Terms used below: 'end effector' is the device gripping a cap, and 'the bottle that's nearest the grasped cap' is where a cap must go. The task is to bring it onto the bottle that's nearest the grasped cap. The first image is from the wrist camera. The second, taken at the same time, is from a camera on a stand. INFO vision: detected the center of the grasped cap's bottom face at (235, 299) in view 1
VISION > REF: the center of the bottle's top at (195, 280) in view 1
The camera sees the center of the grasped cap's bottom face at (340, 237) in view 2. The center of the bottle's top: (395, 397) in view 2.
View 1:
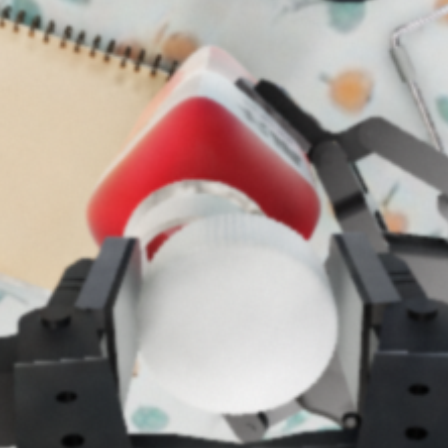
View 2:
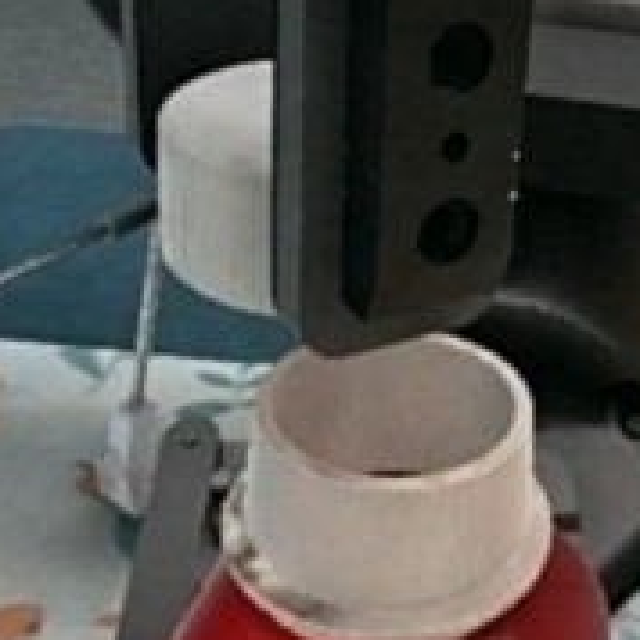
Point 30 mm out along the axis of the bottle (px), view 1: (189, 340)
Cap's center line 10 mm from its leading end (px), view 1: (236, 320)
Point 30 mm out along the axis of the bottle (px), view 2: (408, 165)
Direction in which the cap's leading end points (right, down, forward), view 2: [-0.08, 0.94, 0.34]
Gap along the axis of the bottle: 18 mm
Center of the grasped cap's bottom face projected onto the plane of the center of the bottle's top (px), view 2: (335, 365)
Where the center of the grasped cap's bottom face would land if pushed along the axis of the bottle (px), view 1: (235, 267)
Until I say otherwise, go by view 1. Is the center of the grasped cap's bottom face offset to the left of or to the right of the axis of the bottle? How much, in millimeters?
Right, 9 mm
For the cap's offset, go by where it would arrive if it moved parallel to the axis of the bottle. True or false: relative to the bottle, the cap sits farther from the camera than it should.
False
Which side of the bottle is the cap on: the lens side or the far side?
the lens side
